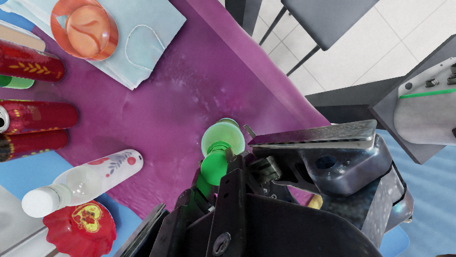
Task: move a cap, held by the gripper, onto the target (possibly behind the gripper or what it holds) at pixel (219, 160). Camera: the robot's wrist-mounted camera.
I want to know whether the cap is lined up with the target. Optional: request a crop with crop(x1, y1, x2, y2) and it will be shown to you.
crop(160, 120, 260, 220)
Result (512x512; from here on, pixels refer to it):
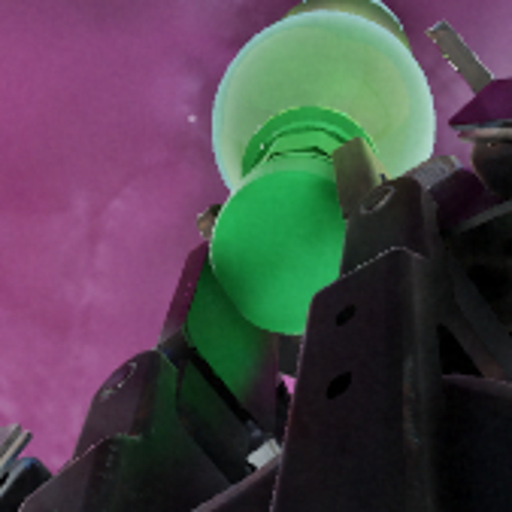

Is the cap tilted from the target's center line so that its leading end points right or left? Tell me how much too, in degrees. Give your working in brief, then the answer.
Leading end at [300, 227]
10 mm back along its center line: [295, 244]
If it were straight, that would be at [295, 248]
The difference has a component of 1.1 px left
At about 5.51 px/mm, that's 1.1 / 5.51 = 0.2 mm
Its back end leans asin(0.2 / 10) = 1° that way, so its leading end points right
So: 1 deg right

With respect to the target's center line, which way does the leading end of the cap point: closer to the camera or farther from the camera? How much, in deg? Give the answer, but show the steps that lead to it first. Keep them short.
Leading end at [300, 227]
10 mm back along its center line: [295, 244]
If it were straight, that would be at [295, 248]
The difference has a component of 4.6 px closer to the camera
At about 5.26 px/mm, that's 4.6 / 5.26 = 0.9 mm
Its back end leans asin(0.9 / 10) = 5° that way, so its leading end points farther from the camera
So: 5 deg farther

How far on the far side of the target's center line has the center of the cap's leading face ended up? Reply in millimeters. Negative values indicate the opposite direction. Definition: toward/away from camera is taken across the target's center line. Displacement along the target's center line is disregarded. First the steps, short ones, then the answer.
Leading end at [300, 227], target at [303, 204]
Gap along the axis ≈ 5.2 mm
Pushed straight on, it lands at [303, 216]
Its miss has a component of 12.4 px farther from the camera
Scale that way ≈ 4.74 px/mm
Offset = 12.4 / 4.74 = 2.6 mm
So: 2.6

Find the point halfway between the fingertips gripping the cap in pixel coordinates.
[304, 231]

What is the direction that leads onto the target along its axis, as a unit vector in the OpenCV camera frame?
[0.03, -0.13, 0.99]

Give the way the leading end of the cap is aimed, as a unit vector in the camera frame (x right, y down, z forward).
[0.03, -0.05, 1.00]
